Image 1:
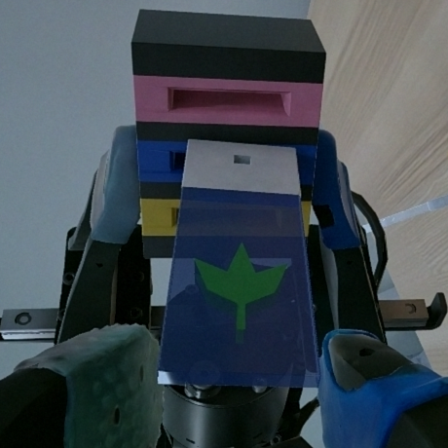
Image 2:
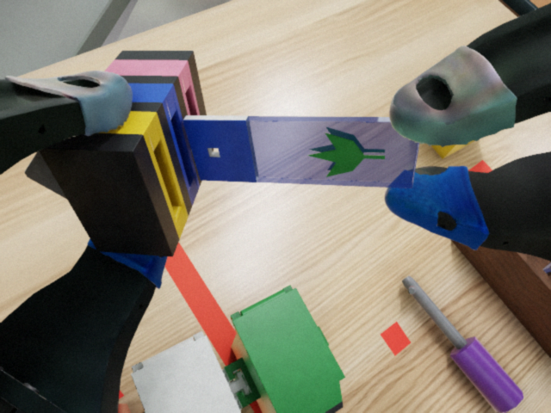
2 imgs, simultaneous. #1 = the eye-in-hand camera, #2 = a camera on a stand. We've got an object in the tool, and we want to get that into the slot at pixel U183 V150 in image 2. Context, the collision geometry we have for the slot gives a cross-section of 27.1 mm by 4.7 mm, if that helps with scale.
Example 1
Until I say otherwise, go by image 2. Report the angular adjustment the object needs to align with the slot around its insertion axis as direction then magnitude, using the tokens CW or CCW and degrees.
CCW 2

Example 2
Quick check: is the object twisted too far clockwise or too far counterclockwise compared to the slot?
clockwise

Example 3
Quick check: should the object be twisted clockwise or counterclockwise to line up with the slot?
counterclockwise

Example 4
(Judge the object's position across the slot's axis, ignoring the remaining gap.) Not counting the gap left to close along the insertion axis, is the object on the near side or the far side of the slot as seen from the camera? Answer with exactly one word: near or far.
far

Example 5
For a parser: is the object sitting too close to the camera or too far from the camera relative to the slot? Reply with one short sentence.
It is too far from the camera.

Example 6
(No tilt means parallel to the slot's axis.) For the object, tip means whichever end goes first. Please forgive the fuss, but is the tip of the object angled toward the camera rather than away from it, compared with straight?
No

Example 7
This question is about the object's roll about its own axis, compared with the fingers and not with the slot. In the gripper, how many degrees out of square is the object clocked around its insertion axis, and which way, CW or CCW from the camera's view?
7° CW
